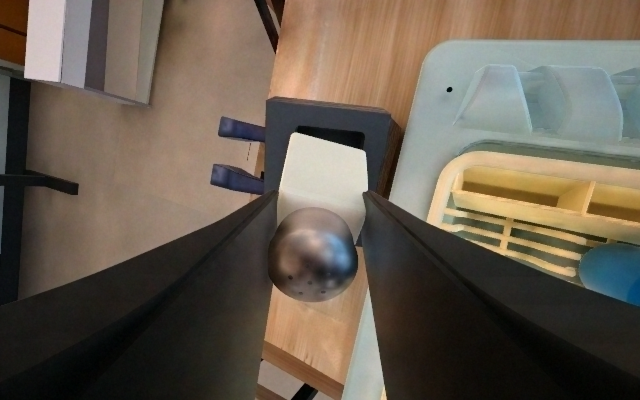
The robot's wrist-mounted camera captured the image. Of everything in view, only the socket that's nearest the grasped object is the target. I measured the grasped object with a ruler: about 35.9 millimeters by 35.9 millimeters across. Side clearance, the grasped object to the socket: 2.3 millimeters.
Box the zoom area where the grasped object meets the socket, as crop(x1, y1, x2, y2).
crop(190, 100, 430, 340)
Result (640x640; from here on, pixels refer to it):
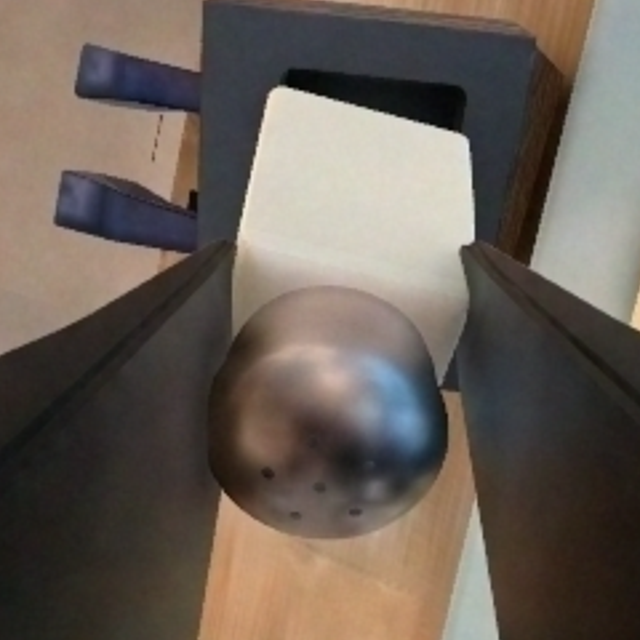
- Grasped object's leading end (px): (347, 201)
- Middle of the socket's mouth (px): (364, 167)
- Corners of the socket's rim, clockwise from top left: (281, 66), (468, 86), (440, 258), (269, 240)
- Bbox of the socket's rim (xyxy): [269, 66, 468, 258]
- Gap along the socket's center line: 34.2 mm
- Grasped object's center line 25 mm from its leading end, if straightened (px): (342, 254)
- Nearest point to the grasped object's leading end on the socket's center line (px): (363, 220)
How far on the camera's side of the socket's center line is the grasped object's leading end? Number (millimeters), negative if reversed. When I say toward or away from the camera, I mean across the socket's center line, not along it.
+3.4
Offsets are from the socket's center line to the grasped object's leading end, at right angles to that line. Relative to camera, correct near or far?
Far
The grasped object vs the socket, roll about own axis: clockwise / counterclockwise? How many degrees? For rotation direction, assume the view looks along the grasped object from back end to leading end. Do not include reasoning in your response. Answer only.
9 deg clockwise
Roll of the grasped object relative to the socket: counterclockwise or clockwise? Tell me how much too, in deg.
9 deg clockwise
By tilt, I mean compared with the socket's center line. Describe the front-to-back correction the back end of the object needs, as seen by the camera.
Leaning toward the camera
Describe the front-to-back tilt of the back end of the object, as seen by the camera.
Leaning away from the camera
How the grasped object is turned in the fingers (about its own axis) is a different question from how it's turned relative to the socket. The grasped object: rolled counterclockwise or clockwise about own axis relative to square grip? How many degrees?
14 deg clockwise
